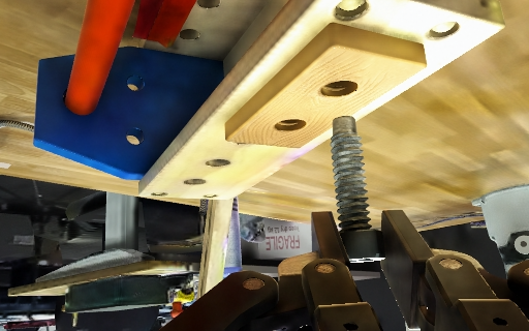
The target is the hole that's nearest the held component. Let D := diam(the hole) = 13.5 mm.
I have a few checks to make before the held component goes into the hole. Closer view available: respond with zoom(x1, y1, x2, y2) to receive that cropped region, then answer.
zoom(260, 10, 440, 190)
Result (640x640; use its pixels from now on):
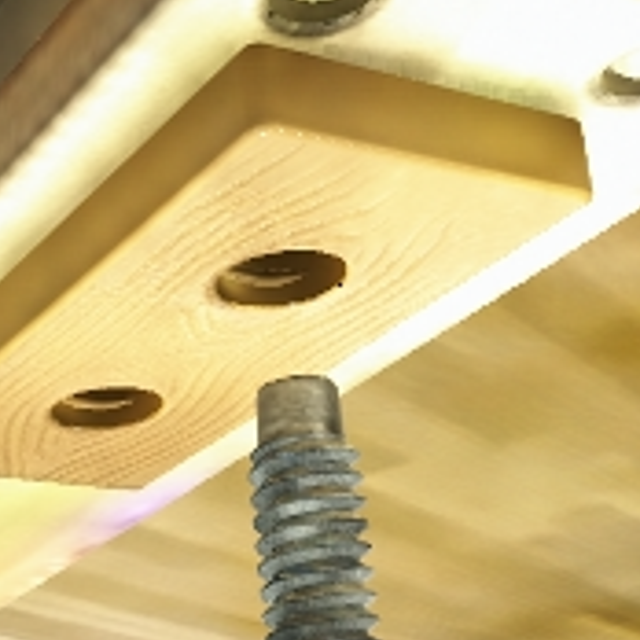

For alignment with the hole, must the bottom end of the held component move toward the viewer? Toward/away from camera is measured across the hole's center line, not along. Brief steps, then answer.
Leading end at [295, 386], hole at [281, 281]
Gap along the axis ≈ 10.9 mm
Pushed straight in, it lands at [283, 289]
Its miss has a component of 8.6 px away from the viewer
Scale that way ≈ 4.06 px/mm
Offset = 8.6 / 4.06 = 2.1 mm
Final answer: Yes

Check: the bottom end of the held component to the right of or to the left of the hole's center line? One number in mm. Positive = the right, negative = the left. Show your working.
Leading end at [295, 386], hole at [281, 281]
Gap along the axis ≈ 10.9 mm
Pushed straight in, it lands at [283, 289]
Its miss has a component of 0.8 px to the right
Scale that way ≈ 9.79 px/mm
Offset = 0.8 / 9.79 = 0.1 mm
Final answer: 0.1

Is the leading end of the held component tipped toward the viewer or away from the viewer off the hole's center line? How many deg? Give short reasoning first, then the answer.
Leading end at [295, 386]
20 mm back along its center line: [316, 575]
If it were straight, that would be at [320, 573]
The difference has a component of 1.7 px away from the viewer
At about 2.68 px/mm, that's 1.7 / 2.68 = 0.6 mm
Its tail end leans asin(0.6 / 20) = 2° that way, so its leading end points toward the viewer
Final answer: Toward, 2°
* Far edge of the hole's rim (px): [284, 308]
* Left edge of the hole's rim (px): [215, 291]
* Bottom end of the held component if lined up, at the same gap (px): [293, 378]
